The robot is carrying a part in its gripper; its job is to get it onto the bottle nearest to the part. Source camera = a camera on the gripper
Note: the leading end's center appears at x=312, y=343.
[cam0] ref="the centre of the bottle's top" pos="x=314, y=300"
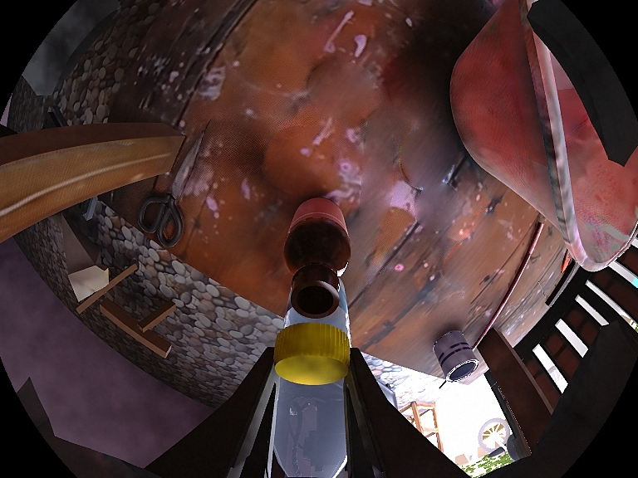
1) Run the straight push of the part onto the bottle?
Not yet. Tilt the part's back end 10° nearer to the camera, pivoting on its leading end. Move the part 2.1 mm nearer to the camera. Then push it straight on.

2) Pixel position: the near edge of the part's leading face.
x=313, y=322

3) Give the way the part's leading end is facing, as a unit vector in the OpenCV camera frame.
[0.01, -0.54, 0.84]

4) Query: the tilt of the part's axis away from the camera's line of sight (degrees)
59°

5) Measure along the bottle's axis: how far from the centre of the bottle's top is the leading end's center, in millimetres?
27.5 mm

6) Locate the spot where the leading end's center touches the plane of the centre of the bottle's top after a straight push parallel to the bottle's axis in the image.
x=314, y=303

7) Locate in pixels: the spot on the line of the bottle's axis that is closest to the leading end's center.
x=313, y=340
